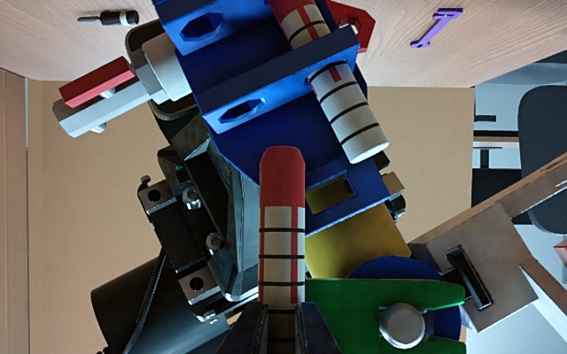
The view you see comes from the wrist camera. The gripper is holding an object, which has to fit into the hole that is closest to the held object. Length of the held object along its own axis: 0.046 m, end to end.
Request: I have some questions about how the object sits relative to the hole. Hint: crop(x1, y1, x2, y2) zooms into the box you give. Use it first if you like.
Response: crop(180, 10, 480, 310)
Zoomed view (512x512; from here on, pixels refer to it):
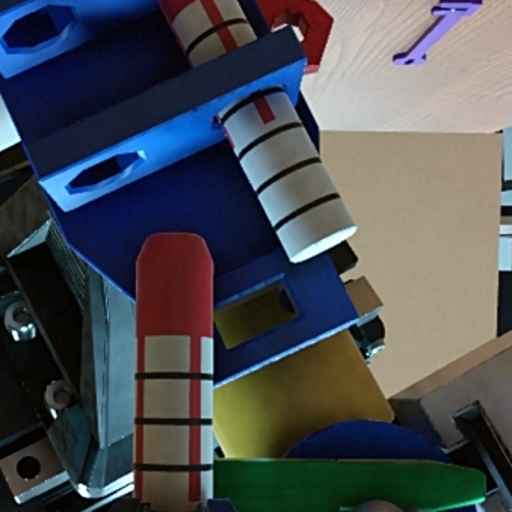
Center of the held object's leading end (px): [175, 237]
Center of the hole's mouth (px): [105, 172]
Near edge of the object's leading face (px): [172, 230]
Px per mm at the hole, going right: 7.9
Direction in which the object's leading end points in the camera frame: [0.01, -0.99, 0.15]
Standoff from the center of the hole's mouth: 13 mm
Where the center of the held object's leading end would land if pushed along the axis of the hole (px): [130, 144]
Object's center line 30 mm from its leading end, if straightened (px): [288, 472]

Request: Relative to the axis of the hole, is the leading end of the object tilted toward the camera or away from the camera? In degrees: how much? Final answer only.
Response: Away, 2 degrees

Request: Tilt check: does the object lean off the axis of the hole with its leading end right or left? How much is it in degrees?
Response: Right, 26 degrees

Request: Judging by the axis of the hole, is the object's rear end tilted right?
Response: No

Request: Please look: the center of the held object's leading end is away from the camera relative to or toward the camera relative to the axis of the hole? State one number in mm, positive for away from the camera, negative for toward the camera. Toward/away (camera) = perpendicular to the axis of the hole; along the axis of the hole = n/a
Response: -6

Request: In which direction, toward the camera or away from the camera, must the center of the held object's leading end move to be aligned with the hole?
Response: Away
